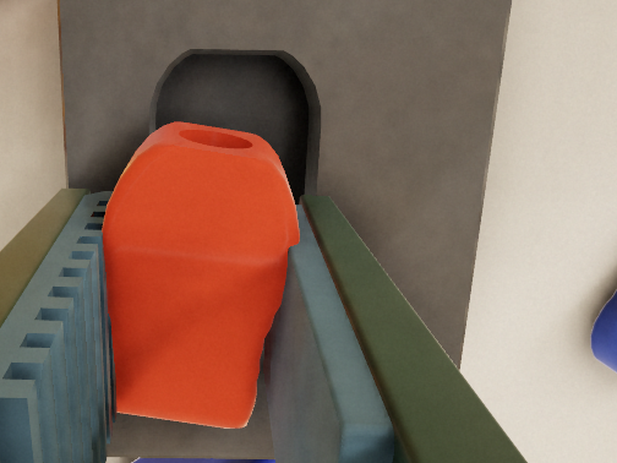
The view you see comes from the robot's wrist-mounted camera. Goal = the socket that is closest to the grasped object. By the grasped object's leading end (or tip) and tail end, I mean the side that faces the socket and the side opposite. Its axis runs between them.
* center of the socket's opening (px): (233, 200)
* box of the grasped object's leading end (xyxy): [109, 121, 286, 390]
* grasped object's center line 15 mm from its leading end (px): (188, 317)
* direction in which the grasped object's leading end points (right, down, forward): [0.03, -0.42, 0.91]

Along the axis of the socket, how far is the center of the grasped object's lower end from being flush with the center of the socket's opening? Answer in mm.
Unclear when looking along the axis: roughly 5 to 16 mm. A side view would settle it.
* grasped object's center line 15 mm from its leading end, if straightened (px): (192, 300)
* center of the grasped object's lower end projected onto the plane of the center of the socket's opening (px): (195, 253)
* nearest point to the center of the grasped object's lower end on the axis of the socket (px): (234, 208)

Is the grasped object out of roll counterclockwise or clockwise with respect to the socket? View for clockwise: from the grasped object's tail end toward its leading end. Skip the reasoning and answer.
clockwise

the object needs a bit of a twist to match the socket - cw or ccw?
ccw

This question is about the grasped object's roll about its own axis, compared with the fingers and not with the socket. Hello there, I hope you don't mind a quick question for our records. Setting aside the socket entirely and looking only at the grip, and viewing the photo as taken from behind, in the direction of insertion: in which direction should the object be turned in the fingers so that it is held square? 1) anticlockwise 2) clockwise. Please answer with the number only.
1

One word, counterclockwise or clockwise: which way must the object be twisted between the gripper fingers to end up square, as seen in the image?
counterclockwise

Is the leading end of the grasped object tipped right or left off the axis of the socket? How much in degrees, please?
right, 1.6°

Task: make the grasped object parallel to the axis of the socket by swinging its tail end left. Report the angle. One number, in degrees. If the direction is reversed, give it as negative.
-1.6

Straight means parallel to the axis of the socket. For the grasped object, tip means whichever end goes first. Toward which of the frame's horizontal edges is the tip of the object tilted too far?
Toward the top edge

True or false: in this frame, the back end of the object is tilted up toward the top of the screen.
False

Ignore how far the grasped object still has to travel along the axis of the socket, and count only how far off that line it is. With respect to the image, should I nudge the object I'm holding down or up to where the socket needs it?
up

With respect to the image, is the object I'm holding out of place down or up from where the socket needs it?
down
